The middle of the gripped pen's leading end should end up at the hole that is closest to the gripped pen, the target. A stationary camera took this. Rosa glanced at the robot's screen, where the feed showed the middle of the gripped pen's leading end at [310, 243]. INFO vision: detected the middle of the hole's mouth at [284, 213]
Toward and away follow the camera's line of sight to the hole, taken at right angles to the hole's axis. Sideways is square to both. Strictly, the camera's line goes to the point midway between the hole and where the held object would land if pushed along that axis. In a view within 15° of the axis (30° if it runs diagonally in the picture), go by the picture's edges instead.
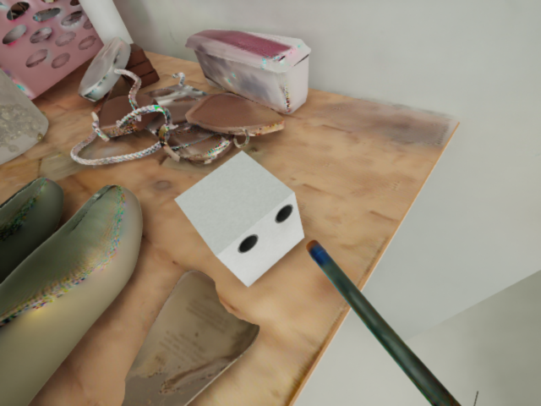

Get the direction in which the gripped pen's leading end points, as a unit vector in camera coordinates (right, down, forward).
[-0.49, -0.62, 0.61]
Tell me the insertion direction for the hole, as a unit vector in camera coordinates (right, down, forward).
[-0.62, -0.56, 0.55]
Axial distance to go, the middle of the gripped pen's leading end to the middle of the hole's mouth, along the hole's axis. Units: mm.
21.4 mm
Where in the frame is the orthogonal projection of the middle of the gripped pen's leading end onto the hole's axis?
[310, 237]
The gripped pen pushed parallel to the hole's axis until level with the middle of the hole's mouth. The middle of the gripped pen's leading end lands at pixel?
[285, 220]
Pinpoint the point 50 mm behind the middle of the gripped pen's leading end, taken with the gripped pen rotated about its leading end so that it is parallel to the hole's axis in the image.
[389, 316]
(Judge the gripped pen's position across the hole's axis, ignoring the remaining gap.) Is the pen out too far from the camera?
Yes
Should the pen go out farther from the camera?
No
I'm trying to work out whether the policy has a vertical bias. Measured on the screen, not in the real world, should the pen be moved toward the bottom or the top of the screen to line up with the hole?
Top
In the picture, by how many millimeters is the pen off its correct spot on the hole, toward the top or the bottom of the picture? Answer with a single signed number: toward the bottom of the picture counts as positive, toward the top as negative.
+2.5 mm
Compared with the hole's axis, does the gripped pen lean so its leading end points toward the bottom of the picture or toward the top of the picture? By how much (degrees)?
Up, 7 degrees
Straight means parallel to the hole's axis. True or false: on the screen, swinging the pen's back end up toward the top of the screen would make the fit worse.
False
